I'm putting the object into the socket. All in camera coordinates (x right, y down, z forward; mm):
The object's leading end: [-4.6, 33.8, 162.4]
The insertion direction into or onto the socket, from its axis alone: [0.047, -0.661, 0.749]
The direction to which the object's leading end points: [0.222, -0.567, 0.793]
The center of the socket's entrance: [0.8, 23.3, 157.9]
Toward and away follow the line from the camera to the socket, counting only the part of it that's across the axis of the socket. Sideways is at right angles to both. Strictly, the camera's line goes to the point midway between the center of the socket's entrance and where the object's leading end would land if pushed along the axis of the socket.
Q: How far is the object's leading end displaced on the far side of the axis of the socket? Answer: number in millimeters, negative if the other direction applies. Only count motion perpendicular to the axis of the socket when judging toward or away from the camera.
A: 11.2
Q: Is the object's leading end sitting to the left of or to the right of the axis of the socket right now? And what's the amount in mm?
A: left, 4.6 mm
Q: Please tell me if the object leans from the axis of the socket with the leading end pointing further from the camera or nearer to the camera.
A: further
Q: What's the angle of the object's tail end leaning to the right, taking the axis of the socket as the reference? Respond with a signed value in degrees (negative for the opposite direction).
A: -10
